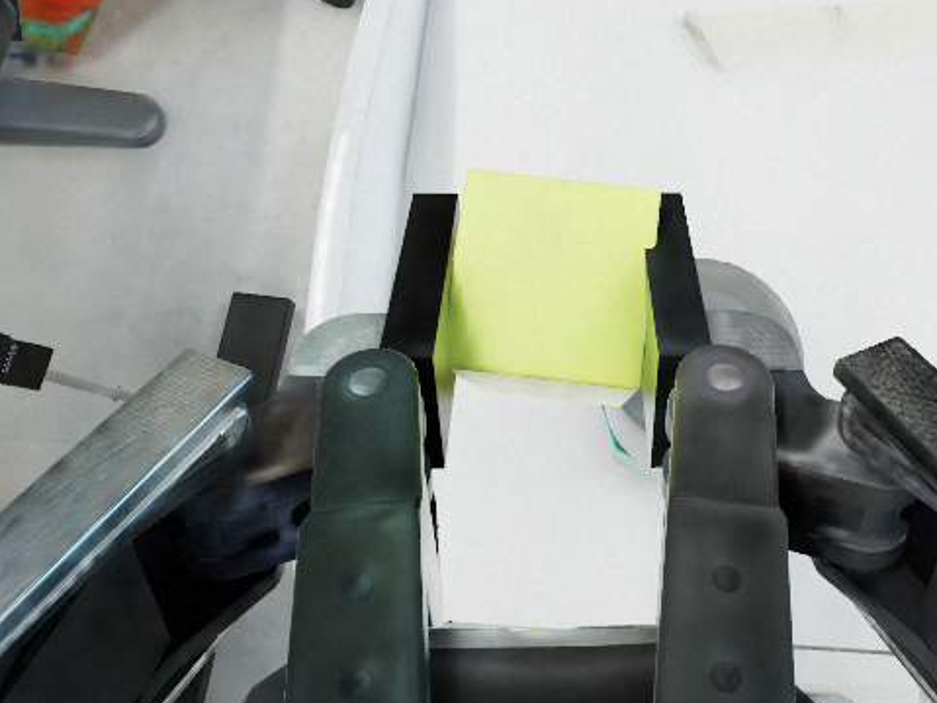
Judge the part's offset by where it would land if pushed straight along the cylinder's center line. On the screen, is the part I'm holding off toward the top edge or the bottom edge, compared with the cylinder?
top
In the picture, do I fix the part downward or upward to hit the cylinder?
Fix it downward in the picture.
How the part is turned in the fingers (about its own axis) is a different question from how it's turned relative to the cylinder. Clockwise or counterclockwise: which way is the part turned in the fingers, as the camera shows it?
clockwise
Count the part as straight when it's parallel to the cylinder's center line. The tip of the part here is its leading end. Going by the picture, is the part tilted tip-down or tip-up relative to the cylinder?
tip-up
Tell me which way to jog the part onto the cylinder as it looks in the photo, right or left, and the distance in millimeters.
Right, 31 millimeters
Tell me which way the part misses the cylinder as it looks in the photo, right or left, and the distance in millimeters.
Left, 31 millimeters
